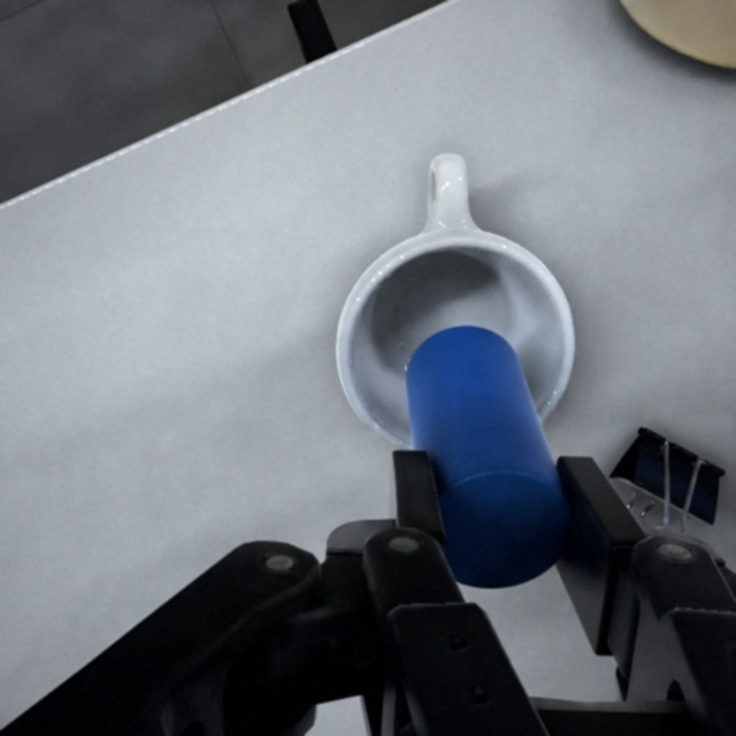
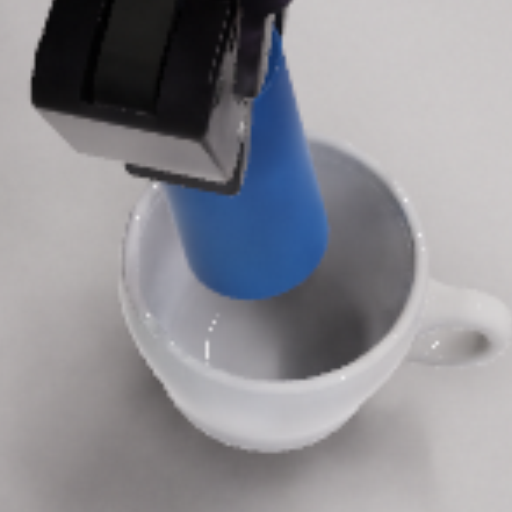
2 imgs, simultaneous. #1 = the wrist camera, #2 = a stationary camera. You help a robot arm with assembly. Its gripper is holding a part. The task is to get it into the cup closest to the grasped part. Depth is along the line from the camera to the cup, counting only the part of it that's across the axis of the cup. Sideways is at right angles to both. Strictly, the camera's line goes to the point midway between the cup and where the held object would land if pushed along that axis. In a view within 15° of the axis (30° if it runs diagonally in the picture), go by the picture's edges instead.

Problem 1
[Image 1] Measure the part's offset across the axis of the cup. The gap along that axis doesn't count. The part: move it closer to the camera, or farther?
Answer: Closer
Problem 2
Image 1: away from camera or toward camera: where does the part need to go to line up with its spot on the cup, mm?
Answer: toward camera, 4 mm
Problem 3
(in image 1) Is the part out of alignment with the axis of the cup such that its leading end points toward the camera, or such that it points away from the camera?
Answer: Toward
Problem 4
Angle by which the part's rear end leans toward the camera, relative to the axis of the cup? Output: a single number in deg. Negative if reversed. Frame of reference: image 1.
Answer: -10
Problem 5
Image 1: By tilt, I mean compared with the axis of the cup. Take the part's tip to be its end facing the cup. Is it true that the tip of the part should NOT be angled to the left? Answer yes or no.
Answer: no
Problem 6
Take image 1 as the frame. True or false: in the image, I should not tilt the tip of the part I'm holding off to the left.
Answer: False
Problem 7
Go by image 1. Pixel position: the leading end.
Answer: [462, 376]
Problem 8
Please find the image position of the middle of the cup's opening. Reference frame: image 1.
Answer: [458, 355]
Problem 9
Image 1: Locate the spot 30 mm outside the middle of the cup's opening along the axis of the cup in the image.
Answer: [477, 392]
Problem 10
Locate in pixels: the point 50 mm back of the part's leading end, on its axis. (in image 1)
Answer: [489, 498]
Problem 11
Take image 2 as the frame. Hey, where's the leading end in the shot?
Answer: [256, 239]
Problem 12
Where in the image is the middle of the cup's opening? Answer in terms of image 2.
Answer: [274, 255]
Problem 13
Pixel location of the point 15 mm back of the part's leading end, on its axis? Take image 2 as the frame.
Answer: [244, 197]
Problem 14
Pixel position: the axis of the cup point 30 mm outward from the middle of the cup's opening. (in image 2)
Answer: [280, 179]
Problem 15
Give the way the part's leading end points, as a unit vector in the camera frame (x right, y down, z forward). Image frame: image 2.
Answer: [0.11, 0.56, 0.82]
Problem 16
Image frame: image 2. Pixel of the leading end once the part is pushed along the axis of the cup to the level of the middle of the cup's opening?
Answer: [255, 253]
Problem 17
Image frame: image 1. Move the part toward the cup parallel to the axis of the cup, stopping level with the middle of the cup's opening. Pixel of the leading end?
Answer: [459, 369]
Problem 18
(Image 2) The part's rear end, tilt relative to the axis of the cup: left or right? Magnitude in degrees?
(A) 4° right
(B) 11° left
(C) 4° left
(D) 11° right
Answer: B
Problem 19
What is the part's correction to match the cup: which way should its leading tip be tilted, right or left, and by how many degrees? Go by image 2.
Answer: Left, 11 degrees
